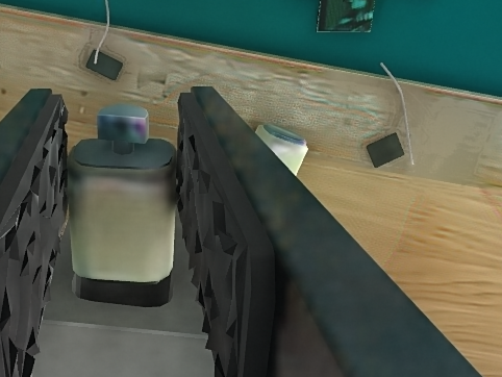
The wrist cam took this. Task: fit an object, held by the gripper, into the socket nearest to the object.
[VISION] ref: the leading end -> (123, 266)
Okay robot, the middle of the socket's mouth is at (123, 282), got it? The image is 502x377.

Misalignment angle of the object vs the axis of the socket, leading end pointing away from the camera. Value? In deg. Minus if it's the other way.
6
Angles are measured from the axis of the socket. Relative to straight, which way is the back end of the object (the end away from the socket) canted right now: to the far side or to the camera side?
Camera side
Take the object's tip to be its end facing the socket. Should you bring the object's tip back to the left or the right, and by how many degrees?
The left, 4°
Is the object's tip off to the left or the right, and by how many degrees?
The right, 4°
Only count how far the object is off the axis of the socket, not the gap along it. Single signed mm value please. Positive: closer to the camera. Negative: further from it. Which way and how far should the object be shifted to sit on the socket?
-2.1
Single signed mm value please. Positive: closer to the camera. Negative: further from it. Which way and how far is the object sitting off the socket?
2.1
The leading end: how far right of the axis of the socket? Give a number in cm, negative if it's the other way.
-0.03
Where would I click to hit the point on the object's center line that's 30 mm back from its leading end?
(122, 131)
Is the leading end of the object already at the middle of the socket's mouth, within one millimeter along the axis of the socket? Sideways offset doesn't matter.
No
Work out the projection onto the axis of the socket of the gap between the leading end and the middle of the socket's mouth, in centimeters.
0.55 cm
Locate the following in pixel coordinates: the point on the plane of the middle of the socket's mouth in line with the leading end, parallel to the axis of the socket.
(121, 288)
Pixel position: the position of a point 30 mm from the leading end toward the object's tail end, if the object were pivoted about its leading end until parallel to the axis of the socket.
(133, 126)
